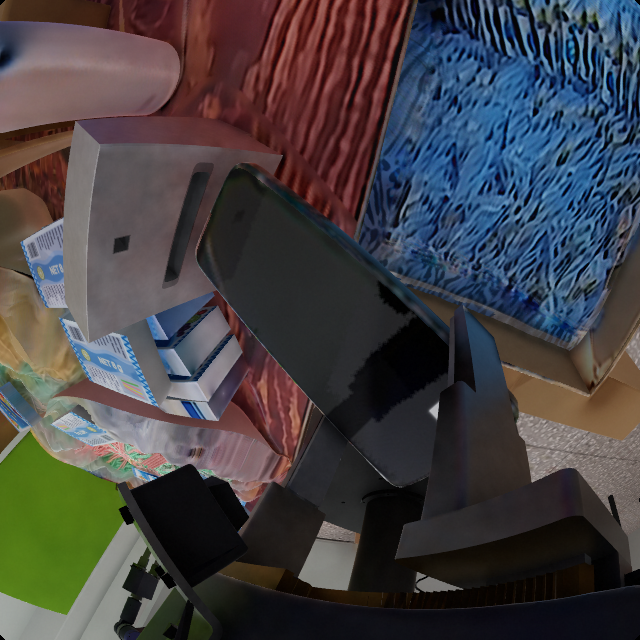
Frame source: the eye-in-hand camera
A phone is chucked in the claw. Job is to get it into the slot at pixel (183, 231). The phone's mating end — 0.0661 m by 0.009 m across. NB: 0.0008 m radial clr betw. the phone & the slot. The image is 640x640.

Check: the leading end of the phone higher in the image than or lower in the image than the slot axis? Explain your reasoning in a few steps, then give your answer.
Leading end at [215, 210], slot at [183, 231]
Gap along the axis ≈ 10.2 mm
Pushed straight in, it lands at [203, 200]
Its miss has a component of 36.2 px up in the image
Scale that way ≈ 1.95 px/mm
Offset = 36.2 / 1.95 = 18.6 mm
Answer: Higher

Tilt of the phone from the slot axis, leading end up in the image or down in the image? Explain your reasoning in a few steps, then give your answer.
Leading end at [215, 210]
50 mm back along its center line: [282, 278]
If it were straight, that would be at [287, 268]
The difference has a component of 9.6 px down in the image
At about 2.29 px/mm, that's 9.6 / 2.29 = 4.2 mm
Its back end leans asin(4.2 / 50) = 5° that way, so its leading end points up in the image
Answer: Up

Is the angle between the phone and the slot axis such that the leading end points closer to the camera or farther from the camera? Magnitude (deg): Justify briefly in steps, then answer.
If it were straight, the phone would be seen about 52° from end-on
It's seen about 57° from end-on
Its back end leans 57 - 52 = 5° farther from the camera, so its leading end points closer to the camera
Answer: Closer, 5°

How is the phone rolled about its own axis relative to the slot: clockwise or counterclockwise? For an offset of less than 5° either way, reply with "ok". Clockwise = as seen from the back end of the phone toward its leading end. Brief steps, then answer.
Across its leading end, its midline runs from [198, 250] to [237, 163]
Matched to the slot, that would run from [197, 250] to [239, 163]
So it's rolled about 2° counterclockwise
Answer: ok

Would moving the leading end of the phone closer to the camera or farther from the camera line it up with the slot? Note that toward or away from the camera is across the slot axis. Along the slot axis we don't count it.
Farther

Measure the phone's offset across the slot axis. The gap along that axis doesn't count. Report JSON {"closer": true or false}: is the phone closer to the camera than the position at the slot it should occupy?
{"closer": true}

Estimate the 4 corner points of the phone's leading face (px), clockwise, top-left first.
[230, 163], [243, 163], [204, 248], [192, 251]

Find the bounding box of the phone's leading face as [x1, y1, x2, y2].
[192, 163, 243, 251]

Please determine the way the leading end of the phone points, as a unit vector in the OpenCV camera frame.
[-0.70, -0.71, 0.08]

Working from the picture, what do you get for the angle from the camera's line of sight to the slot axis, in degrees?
50°

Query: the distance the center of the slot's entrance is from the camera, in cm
16.8 cm

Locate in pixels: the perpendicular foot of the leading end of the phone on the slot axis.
[194, 241]
